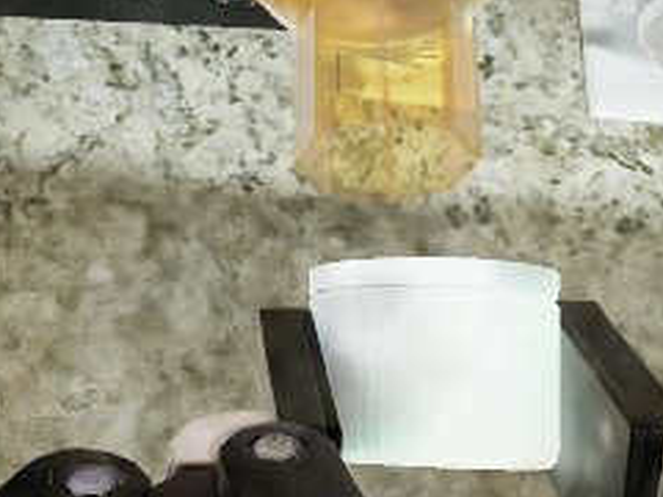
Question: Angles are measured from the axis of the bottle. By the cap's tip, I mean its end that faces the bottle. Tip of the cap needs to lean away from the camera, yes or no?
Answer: Yes
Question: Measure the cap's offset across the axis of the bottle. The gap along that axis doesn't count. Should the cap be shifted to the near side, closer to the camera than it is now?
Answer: No
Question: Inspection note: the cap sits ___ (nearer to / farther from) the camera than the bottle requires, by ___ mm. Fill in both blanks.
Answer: Nearer to, 7.7 mm
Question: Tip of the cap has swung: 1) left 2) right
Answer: 2
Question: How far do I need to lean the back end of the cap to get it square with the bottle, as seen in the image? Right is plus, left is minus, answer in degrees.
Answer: 3°
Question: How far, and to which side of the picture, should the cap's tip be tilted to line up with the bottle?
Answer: 3° to the left
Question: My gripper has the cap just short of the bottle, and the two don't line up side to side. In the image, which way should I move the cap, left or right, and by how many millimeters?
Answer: Left, 5.3 mm
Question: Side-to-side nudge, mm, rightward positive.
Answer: -5.3 mm
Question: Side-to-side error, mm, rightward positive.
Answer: 5.3 mm
